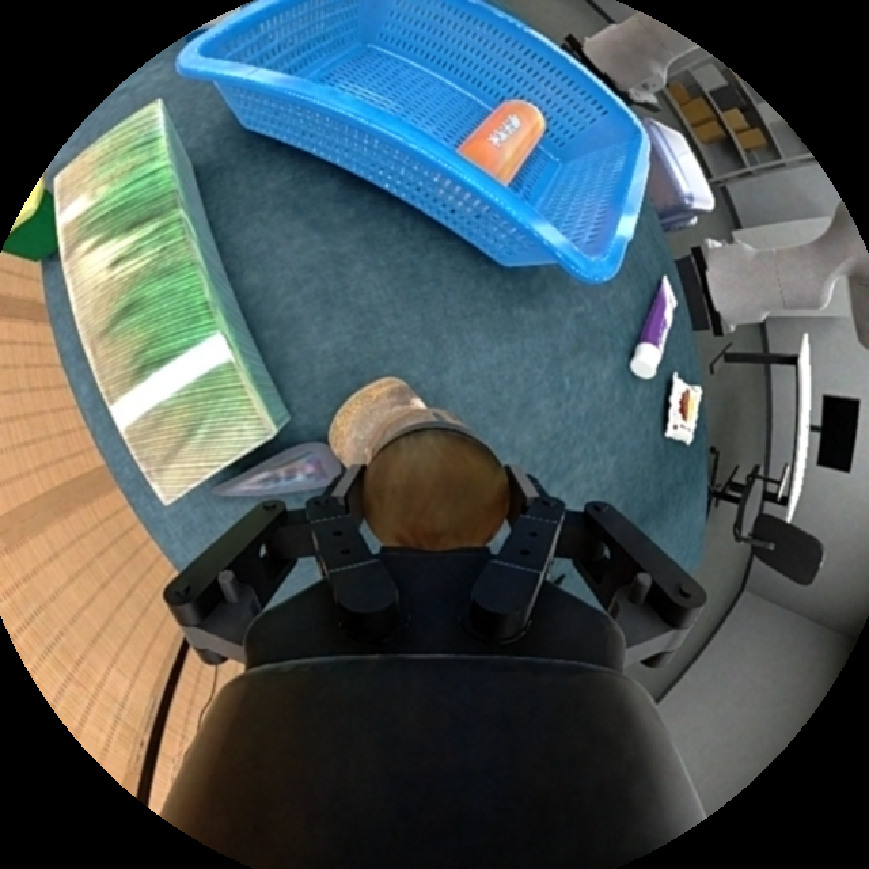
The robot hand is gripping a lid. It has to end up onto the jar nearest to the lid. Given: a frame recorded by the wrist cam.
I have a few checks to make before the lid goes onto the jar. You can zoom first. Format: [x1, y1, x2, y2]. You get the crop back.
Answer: [310, 320, 540, 550]
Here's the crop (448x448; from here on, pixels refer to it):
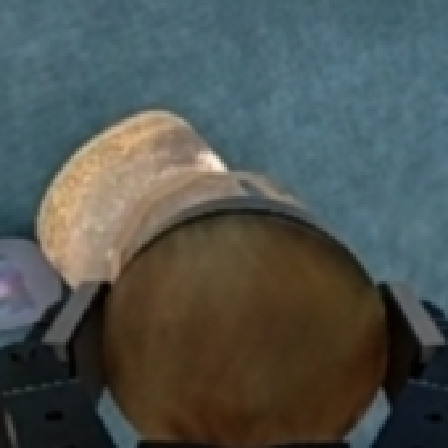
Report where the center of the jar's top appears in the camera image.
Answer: [227, 284]
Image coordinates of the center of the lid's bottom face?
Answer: [243, 327]
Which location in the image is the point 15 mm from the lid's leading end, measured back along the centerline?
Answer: [243, 352]
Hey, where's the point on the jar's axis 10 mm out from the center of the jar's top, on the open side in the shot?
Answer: [240, 293]
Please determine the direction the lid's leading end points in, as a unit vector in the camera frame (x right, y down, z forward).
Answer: [0.01, -0.21, 0.98]
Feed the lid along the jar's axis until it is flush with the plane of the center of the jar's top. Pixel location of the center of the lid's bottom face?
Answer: [226, 312]
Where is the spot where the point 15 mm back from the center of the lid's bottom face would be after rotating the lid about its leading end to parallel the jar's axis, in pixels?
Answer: [266, 346]
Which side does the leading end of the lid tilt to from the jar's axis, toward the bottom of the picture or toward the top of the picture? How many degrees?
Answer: up, 4°
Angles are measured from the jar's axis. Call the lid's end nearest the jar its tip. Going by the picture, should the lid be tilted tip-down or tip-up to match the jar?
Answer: tip-down
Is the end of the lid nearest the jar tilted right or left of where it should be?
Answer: right
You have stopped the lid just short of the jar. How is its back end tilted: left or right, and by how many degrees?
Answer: Left, 20°
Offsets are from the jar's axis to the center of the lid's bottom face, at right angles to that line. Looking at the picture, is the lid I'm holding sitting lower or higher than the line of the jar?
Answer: lower
